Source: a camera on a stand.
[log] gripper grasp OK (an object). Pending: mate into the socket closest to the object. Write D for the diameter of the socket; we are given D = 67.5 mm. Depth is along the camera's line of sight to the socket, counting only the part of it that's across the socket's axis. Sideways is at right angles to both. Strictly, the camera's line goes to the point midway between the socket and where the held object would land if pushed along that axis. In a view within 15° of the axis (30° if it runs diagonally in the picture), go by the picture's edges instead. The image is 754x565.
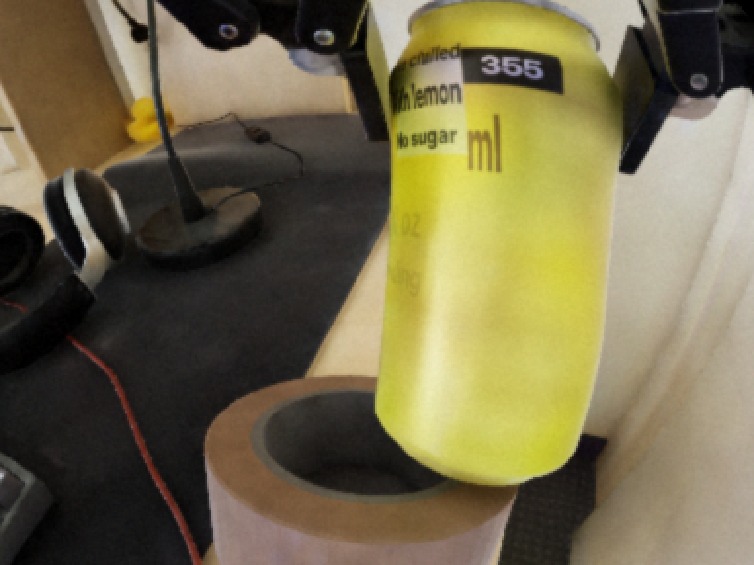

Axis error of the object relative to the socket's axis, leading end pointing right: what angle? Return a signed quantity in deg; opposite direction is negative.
-1.2

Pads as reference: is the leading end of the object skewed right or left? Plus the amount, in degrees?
left, 1.1°
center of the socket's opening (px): (365, 432)
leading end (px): (471, 441)
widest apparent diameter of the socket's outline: 205 px
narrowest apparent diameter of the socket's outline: 102 px
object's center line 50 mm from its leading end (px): (499, 282)
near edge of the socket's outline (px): (341, 491)
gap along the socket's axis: 2.2 mm
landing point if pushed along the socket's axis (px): (470, 447)
